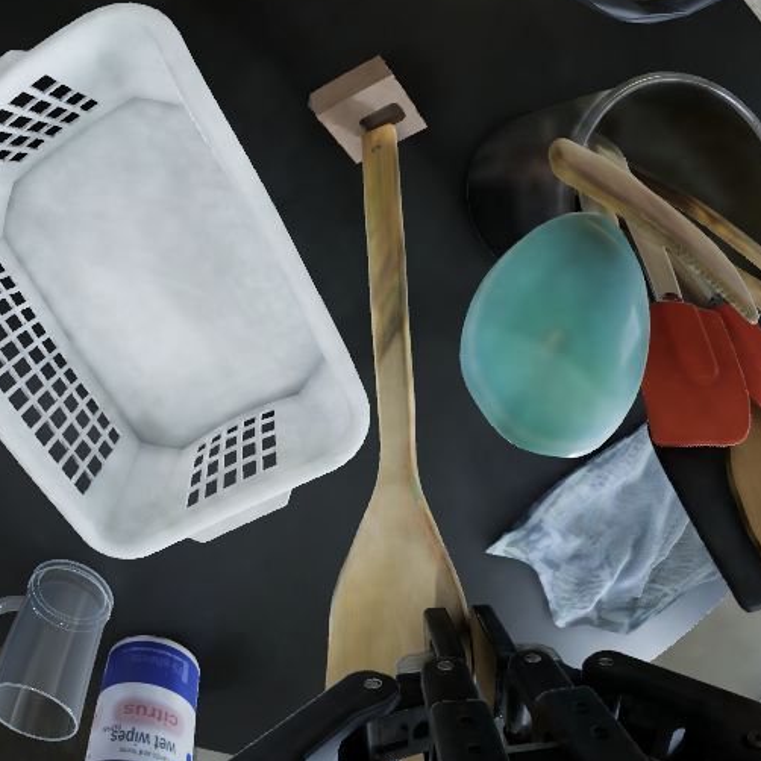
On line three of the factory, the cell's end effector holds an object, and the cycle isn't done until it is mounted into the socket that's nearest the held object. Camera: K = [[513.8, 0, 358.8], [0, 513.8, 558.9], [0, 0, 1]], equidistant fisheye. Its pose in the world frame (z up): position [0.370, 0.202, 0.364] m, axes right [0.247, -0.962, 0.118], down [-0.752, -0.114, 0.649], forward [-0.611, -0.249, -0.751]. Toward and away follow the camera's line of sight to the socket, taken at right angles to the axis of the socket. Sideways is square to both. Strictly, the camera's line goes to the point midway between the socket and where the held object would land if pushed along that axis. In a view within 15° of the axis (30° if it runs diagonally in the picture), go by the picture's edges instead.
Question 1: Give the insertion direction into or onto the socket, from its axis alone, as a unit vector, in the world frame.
[0.51, 0.19, -0.84]
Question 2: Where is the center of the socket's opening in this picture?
(382,119)
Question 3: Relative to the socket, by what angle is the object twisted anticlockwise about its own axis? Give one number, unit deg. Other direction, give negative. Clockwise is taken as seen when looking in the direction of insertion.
1
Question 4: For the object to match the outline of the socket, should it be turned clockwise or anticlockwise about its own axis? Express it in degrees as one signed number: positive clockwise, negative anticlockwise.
1
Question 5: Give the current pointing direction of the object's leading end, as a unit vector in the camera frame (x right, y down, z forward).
[-0.01, -1.00, 0.09]
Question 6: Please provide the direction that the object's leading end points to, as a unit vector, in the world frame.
[0.69, 0.10, -0.72]
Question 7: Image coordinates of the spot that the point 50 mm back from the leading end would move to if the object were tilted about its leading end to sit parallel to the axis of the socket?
(397,174)
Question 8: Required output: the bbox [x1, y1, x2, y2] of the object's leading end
[361, 122, 395, 140]
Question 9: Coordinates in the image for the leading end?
(378,131)
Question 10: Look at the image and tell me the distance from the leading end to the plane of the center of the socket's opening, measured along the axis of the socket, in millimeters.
2 mm
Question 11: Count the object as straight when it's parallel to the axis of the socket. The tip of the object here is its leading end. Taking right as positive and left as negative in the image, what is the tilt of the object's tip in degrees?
11°
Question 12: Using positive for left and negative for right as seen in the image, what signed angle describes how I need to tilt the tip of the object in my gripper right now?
11°
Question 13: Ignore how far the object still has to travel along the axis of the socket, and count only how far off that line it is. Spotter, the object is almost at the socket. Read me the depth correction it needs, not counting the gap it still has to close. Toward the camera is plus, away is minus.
+5 mm
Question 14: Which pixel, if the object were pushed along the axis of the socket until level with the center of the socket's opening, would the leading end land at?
(377,130)
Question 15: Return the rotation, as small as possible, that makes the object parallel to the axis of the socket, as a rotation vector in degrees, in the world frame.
[3, 13, 4]
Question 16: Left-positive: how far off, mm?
5 mm
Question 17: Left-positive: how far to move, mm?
-5 mm
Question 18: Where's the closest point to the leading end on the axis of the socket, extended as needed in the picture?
(383,120)
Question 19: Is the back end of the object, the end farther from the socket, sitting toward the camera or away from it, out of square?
Away from it
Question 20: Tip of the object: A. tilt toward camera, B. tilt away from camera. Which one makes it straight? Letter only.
B
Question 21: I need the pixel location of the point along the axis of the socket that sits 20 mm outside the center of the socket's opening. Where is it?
(390,134)
